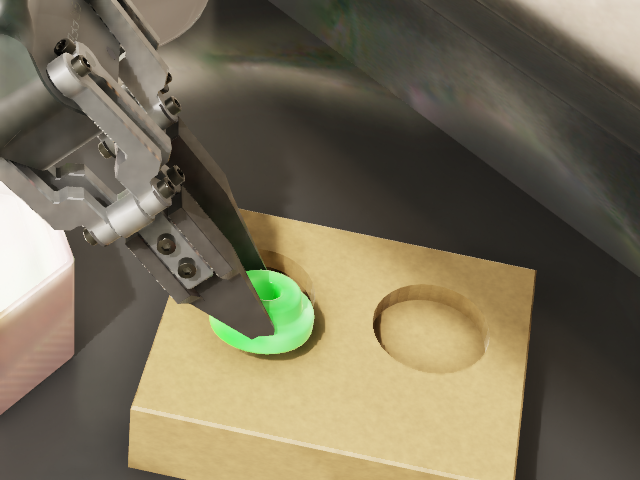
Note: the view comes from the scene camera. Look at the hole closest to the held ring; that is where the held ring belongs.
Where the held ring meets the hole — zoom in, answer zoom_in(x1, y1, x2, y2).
zoom_in(90, 140, 430, 480)
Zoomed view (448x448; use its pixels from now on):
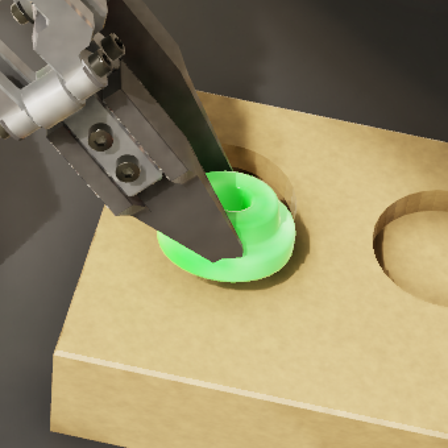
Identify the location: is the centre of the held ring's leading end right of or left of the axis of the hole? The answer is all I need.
right
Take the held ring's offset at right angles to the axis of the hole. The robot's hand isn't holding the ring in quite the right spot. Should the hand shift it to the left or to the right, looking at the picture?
It should shift it to the left.
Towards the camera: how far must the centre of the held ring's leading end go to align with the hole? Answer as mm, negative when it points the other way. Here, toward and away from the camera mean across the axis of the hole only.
-18.5
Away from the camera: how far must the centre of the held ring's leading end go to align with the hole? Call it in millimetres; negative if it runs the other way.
18.5
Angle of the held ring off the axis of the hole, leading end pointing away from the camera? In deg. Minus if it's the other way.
-12
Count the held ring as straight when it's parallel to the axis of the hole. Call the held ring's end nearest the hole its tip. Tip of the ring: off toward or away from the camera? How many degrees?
Toward, 12°
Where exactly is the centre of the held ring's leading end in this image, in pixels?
(224, 241)
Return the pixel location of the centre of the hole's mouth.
(219, 199)
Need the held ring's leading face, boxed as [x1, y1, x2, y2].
[156, 201, 292, 283]
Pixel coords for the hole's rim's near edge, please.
(212, 257)
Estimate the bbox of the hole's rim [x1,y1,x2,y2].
[142, 143, 296, 257]
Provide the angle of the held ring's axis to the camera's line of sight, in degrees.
54
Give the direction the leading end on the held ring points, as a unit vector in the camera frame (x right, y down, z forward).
[-0.14, 0.83, 0.54]
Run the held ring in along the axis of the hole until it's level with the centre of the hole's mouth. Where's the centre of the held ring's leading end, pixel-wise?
(222, 256)
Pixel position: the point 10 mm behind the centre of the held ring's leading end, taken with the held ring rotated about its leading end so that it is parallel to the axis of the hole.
(228, 213)
